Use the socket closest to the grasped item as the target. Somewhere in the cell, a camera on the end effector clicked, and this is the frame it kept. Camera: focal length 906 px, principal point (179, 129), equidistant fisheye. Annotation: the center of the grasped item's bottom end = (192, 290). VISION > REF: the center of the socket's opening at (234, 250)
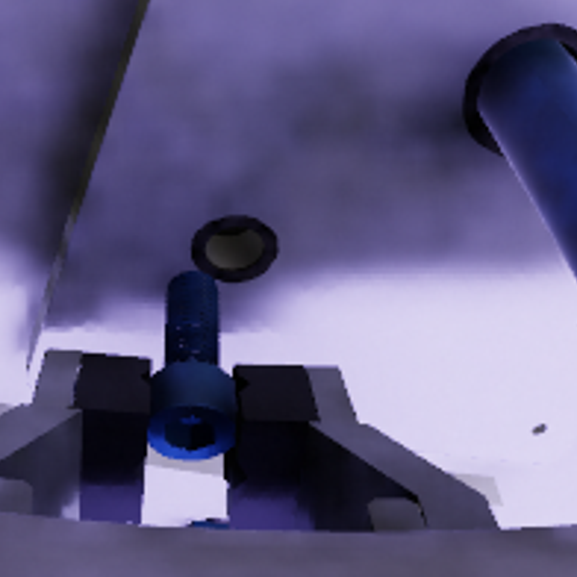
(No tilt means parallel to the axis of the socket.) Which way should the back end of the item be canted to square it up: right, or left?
It should be canted right.

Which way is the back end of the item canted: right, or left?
It's canted left.

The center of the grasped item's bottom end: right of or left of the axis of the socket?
Left

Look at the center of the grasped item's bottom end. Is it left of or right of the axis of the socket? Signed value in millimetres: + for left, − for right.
7.0

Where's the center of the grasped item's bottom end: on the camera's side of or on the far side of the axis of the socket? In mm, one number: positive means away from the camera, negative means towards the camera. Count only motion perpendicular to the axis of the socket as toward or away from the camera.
6.5

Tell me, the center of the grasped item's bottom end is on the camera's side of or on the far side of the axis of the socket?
Far side

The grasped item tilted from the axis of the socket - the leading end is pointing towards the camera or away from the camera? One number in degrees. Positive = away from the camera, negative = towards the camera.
-1
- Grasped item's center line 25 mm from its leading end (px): (191, 417)

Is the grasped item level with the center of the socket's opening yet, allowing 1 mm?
Yes
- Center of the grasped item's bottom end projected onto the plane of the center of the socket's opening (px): (192, 287)
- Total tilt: 4°
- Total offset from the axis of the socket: 9.5 mm
